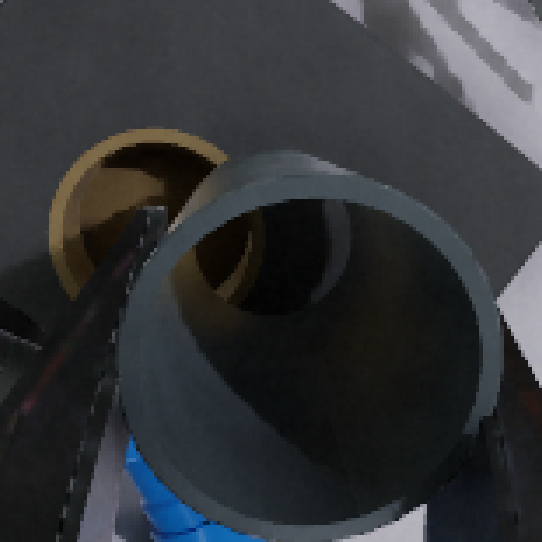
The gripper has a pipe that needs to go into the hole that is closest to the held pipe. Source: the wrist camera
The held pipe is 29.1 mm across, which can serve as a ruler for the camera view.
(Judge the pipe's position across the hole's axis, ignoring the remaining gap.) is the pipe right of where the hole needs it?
yes
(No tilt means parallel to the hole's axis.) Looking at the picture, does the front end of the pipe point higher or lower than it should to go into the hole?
lower
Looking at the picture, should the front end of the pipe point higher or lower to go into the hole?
higher
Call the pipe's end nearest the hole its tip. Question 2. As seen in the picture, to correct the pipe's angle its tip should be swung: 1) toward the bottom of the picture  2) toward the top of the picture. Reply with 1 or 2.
2
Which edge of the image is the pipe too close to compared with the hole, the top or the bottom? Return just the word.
top
